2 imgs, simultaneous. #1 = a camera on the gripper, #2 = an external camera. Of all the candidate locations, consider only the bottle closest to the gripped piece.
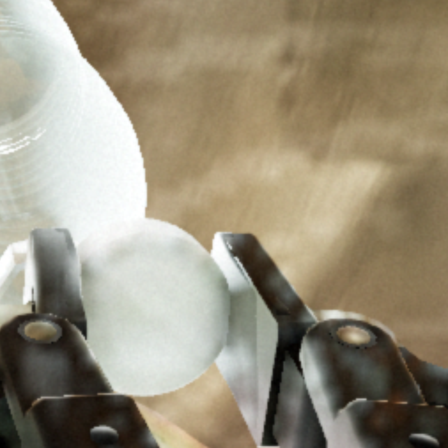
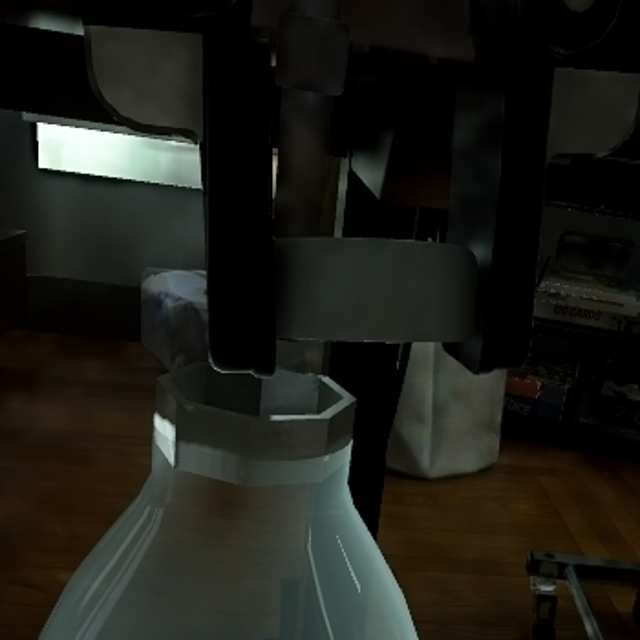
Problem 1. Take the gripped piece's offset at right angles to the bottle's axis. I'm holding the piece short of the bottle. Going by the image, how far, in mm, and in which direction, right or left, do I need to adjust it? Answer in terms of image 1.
15 mm, left

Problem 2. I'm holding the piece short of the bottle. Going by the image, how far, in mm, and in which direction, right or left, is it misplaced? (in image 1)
15 mm, right

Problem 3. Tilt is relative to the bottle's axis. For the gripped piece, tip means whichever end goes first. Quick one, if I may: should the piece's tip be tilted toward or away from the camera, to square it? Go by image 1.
Toward

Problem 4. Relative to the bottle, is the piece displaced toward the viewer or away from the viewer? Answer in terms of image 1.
Toward the viewer
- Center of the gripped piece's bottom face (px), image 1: [136, 296]
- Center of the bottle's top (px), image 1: [52, 310]
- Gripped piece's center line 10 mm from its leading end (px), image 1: [146, 315]
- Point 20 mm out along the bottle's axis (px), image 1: [69, 371]
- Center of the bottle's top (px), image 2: [258, 387]
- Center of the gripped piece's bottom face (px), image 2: [364, 337]
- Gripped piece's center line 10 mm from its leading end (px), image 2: [365, 260]
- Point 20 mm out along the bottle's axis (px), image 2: [269, 225]
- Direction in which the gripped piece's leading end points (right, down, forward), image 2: [-0.03, 0.98, 0.20]
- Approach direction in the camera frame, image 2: [-0.14, 0.92, 0.38]
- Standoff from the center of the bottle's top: 6 mm
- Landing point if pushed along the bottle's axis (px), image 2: [359, 380]
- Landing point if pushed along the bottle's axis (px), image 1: [129, 280]
